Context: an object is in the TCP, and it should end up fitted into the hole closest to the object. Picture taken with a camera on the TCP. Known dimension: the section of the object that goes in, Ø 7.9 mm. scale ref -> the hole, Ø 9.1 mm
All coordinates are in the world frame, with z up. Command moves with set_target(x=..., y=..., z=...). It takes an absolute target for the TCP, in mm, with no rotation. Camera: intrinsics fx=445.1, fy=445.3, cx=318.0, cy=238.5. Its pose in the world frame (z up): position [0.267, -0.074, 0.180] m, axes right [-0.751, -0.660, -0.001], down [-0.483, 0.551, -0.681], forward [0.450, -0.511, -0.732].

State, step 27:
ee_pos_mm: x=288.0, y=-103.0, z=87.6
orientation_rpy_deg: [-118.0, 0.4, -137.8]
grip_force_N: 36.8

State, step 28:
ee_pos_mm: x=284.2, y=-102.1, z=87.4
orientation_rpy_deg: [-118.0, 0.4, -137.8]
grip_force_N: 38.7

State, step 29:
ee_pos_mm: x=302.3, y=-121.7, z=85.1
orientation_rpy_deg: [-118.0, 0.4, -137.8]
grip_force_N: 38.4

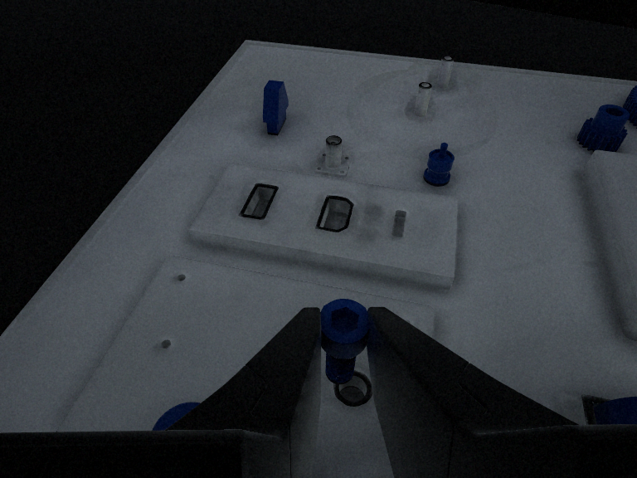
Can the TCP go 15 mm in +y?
set_target(x=302.3, y=-106.7, z=85.1)

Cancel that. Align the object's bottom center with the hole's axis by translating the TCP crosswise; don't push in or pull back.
set_target(x=302.3, y=-129.9, z=85.1)

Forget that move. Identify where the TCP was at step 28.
x=284.2, y=-102.1, z=87.4
